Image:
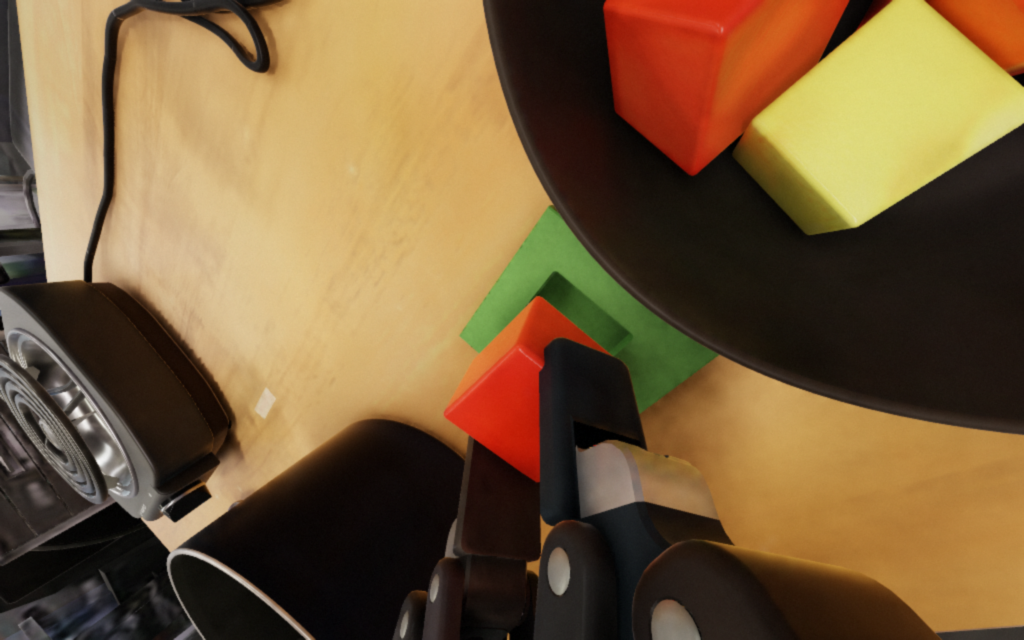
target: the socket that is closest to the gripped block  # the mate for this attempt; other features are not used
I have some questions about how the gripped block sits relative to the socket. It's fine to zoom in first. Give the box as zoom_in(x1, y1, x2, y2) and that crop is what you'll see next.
zoom_in(410, 230, 670, 490)
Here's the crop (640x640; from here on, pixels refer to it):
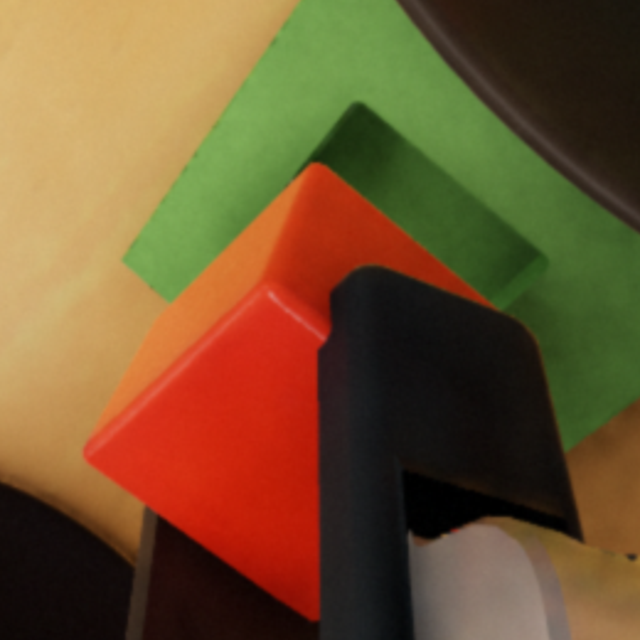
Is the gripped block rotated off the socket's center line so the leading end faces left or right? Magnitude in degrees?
8° left
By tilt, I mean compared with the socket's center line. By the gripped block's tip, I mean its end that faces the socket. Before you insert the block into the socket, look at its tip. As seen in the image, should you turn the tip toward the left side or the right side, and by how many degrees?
The right side, 8 degrees
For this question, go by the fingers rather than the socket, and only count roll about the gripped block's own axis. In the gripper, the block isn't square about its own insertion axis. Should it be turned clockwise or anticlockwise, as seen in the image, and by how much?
anticlockwise, 5°
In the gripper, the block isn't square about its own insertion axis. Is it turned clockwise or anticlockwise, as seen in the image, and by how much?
clockwise, 5°
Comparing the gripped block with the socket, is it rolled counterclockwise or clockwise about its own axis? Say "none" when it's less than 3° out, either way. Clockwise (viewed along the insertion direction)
Clockwise
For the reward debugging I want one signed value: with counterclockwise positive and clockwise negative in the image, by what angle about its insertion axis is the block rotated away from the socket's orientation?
-5°
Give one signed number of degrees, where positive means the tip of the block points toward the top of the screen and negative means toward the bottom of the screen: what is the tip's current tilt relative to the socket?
11
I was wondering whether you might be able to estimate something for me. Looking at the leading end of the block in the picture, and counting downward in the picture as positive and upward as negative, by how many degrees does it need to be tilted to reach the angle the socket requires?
+11°
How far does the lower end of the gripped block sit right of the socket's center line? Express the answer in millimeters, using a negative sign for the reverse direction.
0.2
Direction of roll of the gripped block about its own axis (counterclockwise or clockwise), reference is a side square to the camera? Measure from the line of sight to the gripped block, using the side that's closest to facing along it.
Clockwise
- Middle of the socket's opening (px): (374, 264)
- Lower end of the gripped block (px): (332, 329)
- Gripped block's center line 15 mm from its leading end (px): (310, 411)
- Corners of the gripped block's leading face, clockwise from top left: (317, 154), (539, 339), (344, 468), (151, 321)
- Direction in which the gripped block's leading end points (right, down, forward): [0.25, -0.51, 0.82]
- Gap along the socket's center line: 22.3 mm
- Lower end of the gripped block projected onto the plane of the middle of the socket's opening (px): (375, 264)
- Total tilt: 13°
